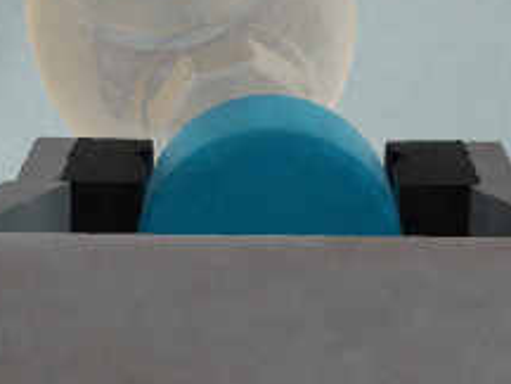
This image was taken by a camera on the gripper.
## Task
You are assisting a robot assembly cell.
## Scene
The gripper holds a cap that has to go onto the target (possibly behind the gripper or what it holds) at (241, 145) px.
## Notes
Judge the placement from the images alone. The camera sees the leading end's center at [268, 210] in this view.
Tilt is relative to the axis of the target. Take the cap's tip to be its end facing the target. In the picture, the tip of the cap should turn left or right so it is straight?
left

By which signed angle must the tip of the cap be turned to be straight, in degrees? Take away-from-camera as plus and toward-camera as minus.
-3.9°

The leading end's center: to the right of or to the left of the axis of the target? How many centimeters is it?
Right, 0.04 cm

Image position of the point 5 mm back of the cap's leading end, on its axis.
[268, 227]

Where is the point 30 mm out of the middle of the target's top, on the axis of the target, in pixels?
[274, 238]

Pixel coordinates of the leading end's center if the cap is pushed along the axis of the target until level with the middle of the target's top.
[244, 145]

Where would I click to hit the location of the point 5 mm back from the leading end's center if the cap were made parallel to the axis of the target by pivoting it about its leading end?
[274, 227]

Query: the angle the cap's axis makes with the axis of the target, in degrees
8.4 degrees
